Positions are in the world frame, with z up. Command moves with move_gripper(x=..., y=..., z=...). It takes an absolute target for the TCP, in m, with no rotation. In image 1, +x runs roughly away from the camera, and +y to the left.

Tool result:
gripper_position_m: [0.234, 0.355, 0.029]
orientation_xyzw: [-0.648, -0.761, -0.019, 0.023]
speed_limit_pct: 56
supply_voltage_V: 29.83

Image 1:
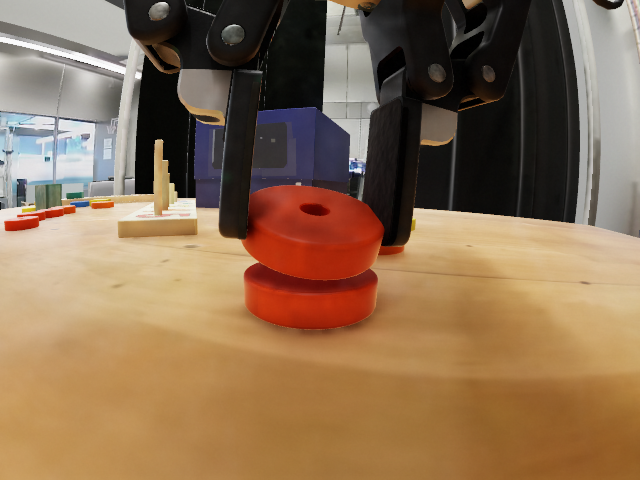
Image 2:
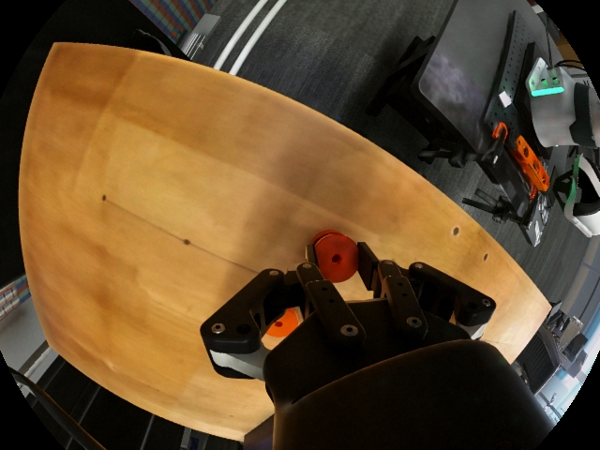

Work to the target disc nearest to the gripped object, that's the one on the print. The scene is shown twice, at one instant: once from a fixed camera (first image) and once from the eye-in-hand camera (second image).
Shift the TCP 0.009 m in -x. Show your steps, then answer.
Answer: Now at [0.234, 0.355, 0.029]
Move by [-0.009, 0.000, 0.000]
x: 0.234 - 0.009 = 0.225
y: 0.355 + 0.000 = 0.355
z: 0.029 + 0.000 = 0.029
=> move_gripper(x=0.225, y=0.355, z=0.029)
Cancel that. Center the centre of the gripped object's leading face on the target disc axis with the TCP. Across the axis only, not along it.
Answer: move_gripper(x=0.235, y=0.354, z=0.029)
